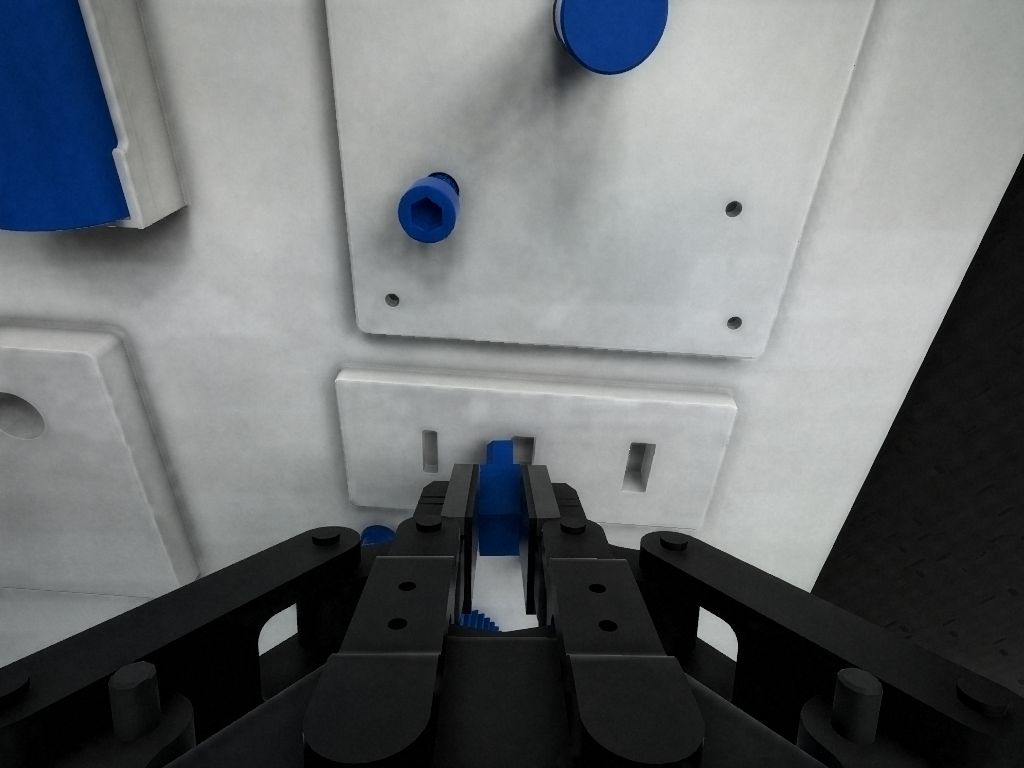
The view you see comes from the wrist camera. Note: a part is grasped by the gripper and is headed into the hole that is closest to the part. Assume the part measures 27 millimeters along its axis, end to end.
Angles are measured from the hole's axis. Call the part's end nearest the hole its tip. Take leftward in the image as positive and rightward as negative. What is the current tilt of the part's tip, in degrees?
4°
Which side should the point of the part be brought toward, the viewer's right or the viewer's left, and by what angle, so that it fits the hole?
The viewer's right, 4°
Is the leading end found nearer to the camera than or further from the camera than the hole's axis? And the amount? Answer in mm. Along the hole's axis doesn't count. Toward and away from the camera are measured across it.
3.0 mm nearer
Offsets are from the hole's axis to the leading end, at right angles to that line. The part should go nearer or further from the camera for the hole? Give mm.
Further, 3.0 mm.
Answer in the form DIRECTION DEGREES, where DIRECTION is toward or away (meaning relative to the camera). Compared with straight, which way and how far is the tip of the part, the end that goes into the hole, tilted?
toward 12
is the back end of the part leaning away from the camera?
yes
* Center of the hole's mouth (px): (517, 460)
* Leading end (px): (500, 458)
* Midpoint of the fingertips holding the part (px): (499, 509)
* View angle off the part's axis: 52°
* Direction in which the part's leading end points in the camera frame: [-0.01, -0.70, 0.71]
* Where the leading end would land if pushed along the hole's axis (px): (500, 451)
